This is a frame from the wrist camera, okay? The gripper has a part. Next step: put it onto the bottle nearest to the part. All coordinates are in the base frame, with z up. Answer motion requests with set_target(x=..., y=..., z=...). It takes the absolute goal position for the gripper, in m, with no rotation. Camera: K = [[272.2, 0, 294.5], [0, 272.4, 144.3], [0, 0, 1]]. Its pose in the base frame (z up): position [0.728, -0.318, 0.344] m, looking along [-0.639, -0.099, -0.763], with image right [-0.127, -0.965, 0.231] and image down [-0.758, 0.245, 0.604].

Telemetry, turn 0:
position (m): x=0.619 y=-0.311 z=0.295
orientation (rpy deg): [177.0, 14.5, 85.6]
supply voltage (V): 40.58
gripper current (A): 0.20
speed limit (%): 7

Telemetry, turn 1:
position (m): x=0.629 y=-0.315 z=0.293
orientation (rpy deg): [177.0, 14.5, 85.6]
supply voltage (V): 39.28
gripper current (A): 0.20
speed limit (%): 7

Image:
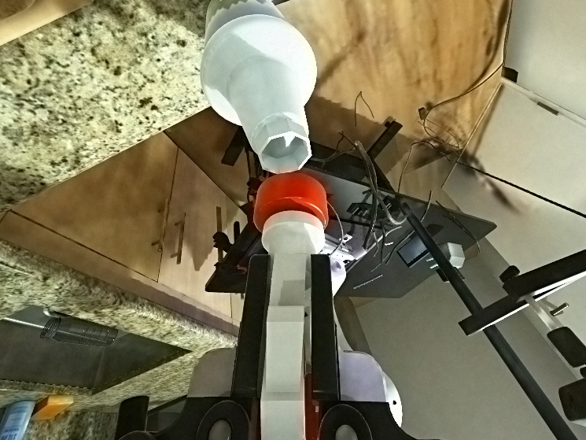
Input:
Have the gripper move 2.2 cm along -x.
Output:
set_target(x=0.607, y=-0.315, z=0.293)
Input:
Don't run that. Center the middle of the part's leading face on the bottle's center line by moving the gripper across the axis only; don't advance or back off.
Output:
set_target(x=0.643, y=-0.317, z=0.293)
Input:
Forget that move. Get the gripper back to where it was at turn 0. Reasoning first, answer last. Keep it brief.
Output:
Now at x=0.629 y=-0.315 z=0.293
Move by x=-0.010 y=0.004 z=0.002
x: 0.629 - 0.010 = 0.619
y: -0.315 + 0.004 = -0.311
z: 0.293 + 0.002 = 0.295
=> set_target(x=0.619, y=-0.311, z=0.295)
